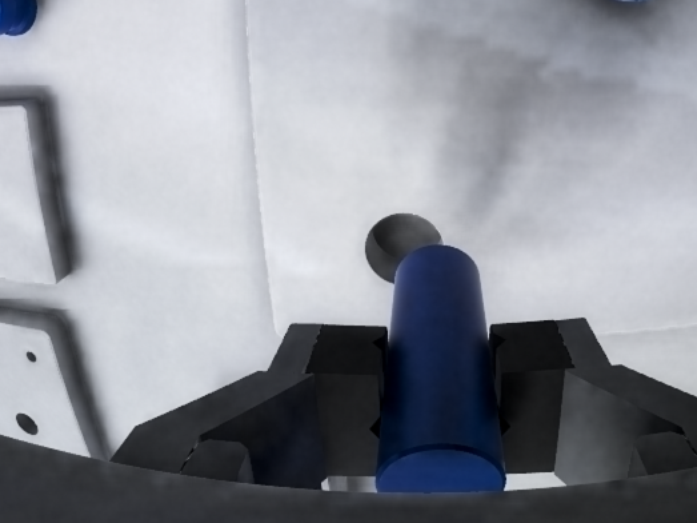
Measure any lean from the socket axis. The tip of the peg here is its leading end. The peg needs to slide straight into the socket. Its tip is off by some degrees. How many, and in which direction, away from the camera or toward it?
6 degrees, toward the camera.
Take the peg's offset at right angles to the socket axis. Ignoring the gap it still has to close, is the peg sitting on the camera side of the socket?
Yes
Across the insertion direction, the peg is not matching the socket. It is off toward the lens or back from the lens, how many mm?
Toward the lens, 1 mm.
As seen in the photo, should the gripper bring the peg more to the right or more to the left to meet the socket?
It should bring it more to the left.
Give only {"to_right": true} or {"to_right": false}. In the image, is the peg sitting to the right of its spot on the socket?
{"to_right": true}
